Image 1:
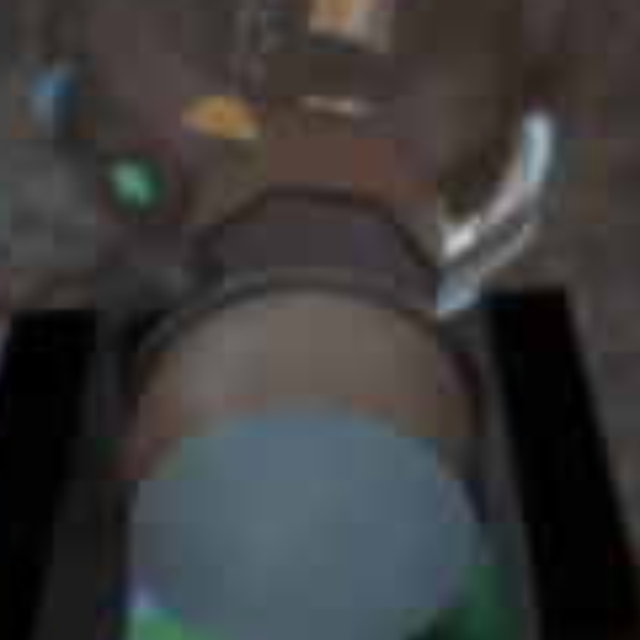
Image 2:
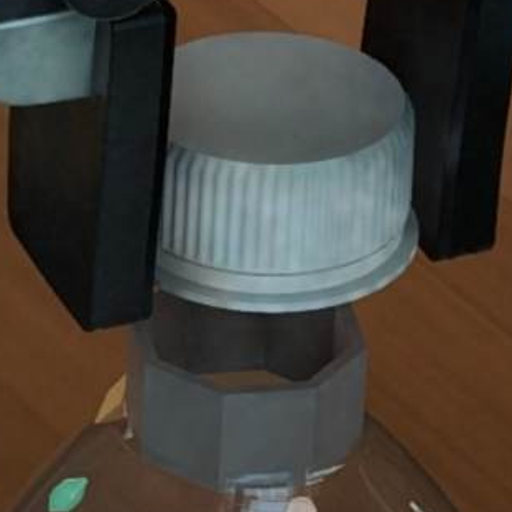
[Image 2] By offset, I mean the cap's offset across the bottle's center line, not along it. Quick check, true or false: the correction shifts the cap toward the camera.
False

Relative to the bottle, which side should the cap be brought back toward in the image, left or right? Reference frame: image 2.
Left

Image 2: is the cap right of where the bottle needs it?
yes

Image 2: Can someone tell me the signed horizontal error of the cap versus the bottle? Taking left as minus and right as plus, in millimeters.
+1.1 mm
